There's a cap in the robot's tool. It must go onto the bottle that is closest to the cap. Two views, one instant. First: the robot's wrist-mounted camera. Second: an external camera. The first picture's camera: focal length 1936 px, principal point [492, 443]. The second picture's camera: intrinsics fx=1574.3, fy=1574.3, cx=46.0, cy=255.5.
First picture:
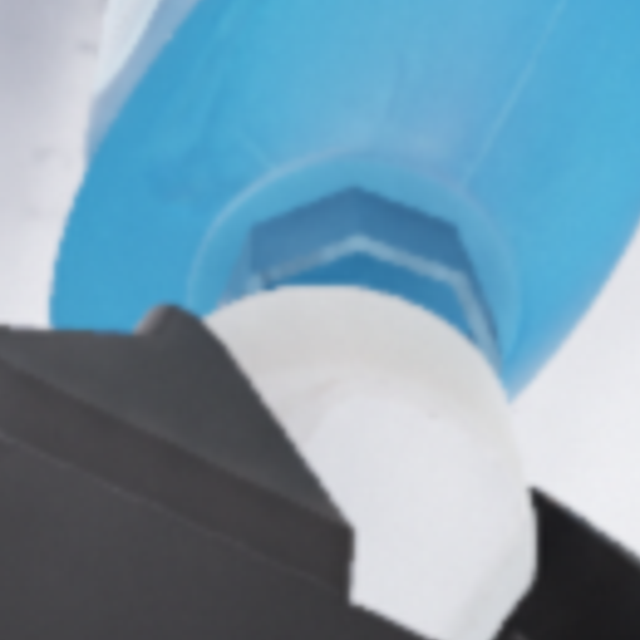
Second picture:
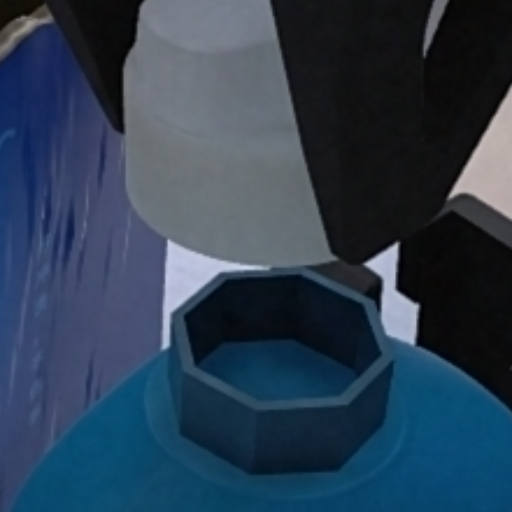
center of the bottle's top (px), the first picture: [358, 369]
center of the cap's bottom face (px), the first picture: [321, 459]
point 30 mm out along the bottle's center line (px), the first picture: [373, 554]
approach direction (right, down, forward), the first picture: [-0.10, -0.51, 0.85]
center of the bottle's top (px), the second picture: [281, 334]
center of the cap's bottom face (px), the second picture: [267, 180]
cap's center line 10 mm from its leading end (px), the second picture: [272, 104]
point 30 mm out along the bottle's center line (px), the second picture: [304, 122]
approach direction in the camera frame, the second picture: [0.01, 0.78, 0.62]
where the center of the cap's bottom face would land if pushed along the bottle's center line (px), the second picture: [254, 315]
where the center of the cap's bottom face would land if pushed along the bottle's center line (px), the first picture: [316, 344]

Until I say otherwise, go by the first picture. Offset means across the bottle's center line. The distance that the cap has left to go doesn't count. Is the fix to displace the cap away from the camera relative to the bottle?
Yes

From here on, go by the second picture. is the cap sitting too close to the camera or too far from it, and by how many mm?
too far from the camera, 3.1 mm
